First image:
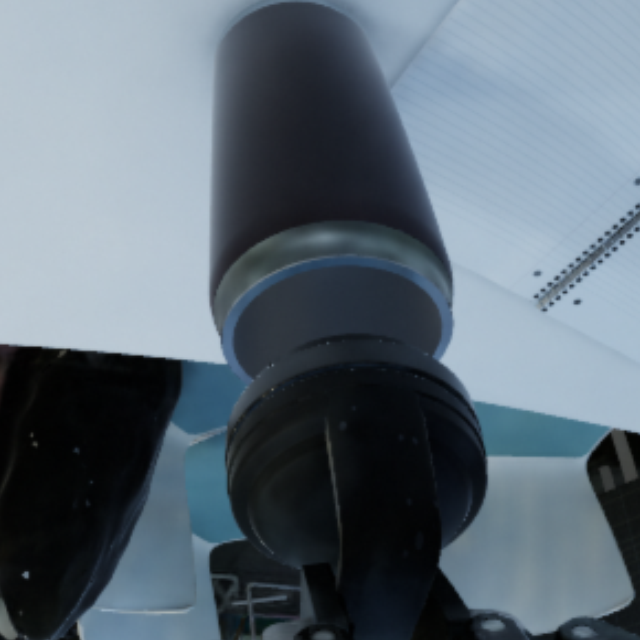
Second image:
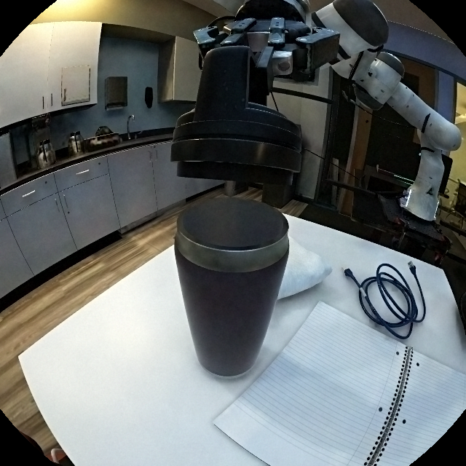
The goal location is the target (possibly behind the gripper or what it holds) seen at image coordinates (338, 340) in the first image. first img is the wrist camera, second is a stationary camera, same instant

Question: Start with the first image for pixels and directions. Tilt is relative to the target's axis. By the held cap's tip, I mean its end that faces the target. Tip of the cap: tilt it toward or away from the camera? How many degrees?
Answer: Toward, 14°
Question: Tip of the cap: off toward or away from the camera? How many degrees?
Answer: Away, 14°
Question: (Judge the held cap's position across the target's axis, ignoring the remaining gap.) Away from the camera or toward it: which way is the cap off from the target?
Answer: away
